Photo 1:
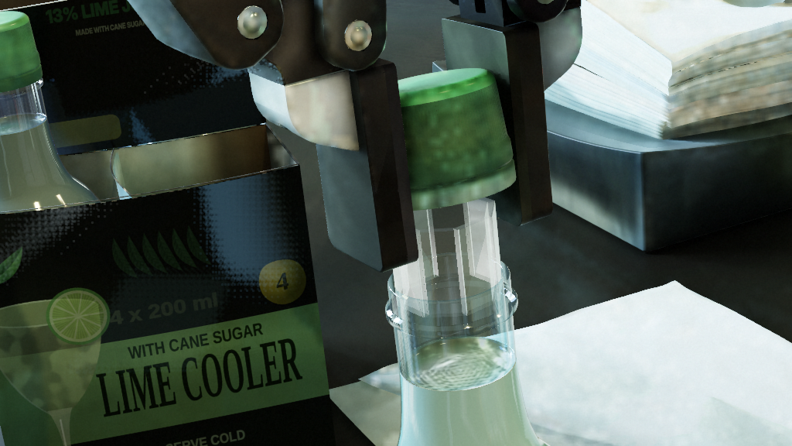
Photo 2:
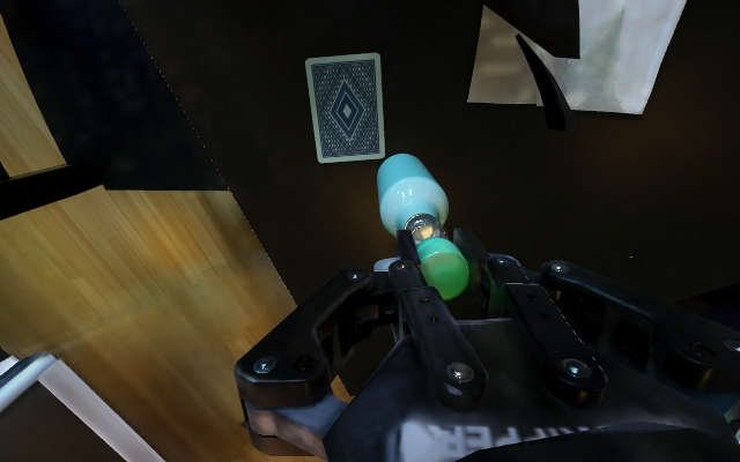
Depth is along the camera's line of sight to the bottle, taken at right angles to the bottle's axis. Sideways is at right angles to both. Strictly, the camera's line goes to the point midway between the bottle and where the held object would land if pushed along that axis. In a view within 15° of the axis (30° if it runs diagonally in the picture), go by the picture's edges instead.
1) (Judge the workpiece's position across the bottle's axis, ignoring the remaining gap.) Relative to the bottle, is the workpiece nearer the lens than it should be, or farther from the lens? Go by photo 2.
Farther
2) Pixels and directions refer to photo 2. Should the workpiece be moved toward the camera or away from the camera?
toward the camera
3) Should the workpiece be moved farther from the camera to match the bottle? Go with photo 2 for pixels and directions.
No
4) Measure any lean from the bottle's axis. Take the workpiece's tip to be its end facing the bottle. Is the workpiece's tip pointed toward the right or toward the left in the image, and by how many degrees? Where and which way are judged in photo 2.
Toward the left, 4°
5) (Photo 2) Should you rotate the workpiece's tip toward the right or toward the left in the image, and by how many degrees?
Toward the right, 4°
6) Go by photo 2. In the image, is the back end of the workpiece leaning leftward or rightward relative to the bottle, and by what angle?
Rightward, 4°
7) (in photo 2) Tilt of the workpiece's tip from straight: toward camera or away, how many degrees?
Away, 9°
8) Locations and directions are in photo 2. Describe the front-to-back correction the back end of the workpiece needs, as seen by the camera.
Leaning away from the camera
